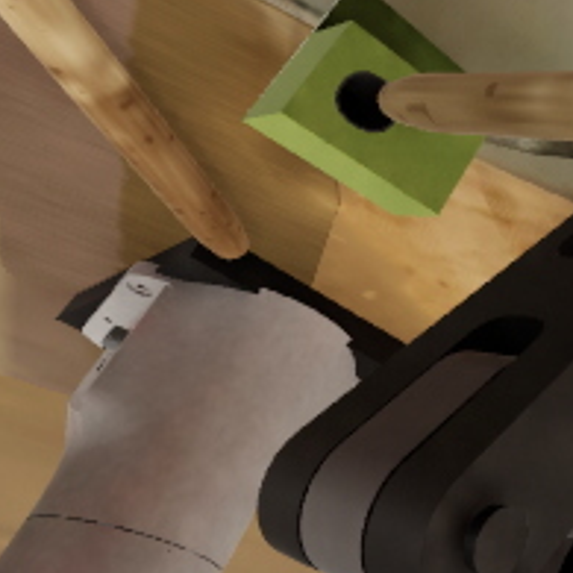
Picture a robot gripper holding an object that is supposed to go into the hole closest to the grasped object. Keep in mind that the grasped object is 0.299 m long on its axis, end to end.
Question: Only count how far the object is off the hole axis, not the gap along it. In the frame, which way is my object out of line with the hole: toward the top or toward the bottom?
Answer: bottom
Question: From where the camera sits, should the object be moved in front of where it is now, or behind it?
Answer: behind
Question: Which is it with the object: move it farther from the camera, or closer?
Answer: Move it farther from the camera, 7 mm.
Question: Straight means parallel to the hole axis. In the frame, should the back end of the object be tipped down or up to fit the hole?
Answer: up
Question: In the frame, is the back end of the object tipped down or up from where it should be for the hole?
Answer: down
